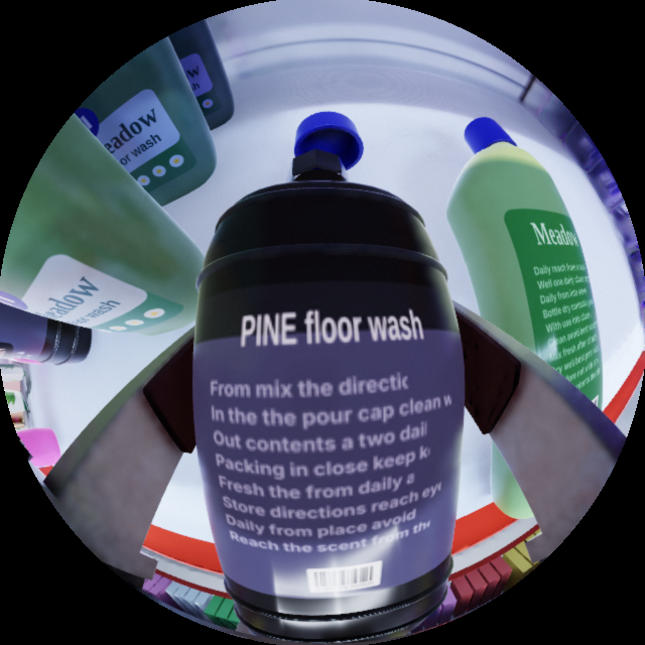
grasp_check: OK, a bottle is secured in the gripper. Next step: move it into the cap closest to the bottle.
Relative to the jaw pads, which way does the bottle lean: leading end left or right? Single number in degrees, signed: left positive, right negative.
-1

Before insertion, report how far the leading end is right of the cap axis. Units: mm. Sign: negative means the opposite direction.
-6.7

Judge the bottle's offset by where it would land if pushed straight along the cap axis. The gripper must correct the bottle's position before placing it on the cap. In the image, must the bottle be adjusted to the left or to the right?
To the right

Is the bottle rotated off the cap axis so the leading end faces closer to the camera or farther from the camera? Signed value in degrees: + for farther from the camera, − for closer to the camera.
9

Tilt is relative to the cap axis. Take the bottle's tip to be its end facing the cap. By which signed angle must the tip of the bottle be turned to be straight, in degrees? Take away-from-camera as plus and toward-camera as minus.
-9°

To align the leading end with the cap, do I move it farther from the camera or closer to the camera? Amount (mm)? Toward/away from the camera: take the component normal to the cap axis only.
Closer, 4.1 mm

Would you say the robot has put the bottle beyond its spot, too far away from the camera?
Yes
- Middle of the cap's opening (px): (329, 151)
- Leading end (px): (316, 173)
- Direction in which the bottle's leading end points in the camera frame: [-0.05, -0.95, 0.31]
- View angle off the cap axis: 38°
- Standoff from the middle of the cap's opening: 10.8 mm
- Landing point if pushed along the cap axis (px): (315, 159)
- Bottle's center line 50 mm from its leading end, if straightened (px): (324, 271)
